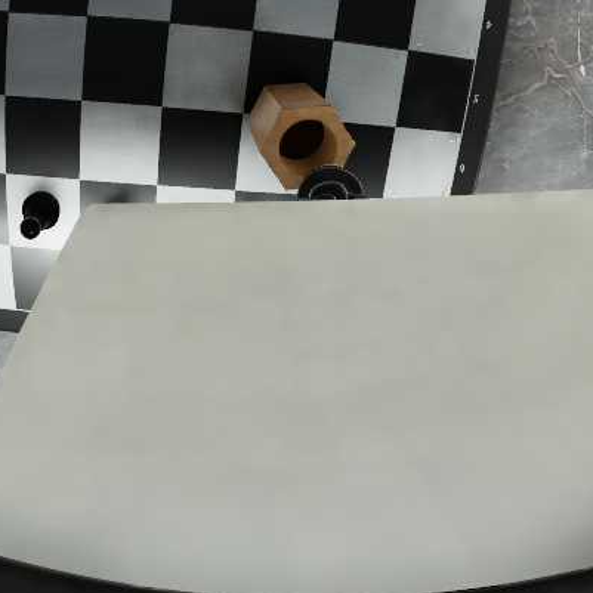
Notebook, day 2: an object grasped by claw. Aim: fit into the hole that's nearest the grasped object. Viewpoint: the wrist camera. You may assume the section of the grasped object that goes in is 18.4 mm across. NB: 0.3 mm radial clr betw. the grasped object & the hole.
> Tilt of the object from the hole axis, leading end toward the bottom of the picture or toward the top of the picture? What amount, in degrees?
5° up
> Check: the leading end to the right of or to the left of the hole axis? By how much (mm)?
1 mm right
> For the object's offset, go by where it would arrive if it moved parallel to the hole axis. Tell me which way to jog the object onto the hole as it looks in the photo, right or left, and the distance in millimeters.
Left, 1 millimeter
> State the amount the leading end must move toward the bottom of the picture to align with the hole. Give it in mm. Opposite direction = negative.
-6
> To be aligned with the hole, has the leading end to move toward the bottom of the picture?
no
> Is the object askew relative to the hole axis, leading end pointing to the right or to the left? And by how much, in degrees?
12° right
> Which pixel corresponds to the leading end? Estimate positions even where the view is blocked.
(330, 192)
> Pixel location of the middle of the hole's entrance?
(308, 148)
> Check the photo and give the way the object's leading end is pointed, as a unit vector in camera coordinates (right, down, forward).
[-0.01, -0.37, 0.93]
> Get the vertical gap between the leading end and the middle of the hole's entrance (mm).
26
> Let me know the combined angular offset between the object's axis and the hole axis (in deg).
13
